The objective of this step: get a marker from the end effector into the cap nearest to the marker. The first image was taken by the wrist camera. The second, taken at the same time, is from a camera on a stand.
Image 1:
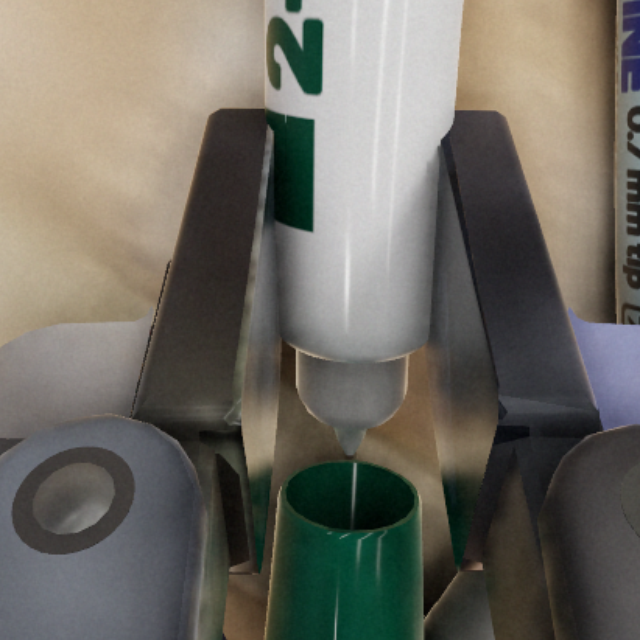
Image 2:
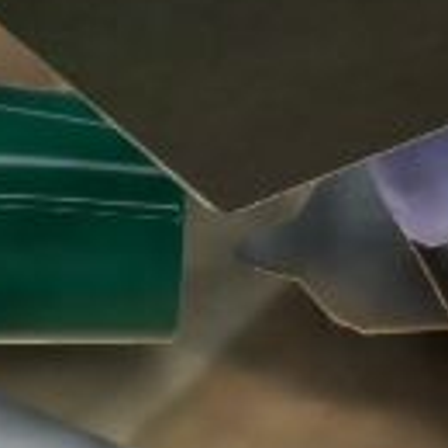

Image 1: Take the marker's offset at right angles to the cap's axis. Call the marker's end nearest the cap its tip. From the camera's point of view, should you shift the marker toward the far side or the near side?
The near side

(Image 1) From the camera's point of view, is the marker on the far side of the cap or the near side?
The far side

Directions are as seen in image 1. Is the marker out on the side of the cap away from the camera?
Yes

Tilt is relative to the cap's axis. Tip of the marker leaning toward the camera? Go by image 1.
No

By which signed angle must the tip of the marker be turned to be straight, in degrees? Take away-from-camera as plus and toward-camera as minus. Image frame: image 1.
-8°

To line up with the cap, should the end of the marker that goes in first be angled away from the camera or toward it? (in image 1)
toward
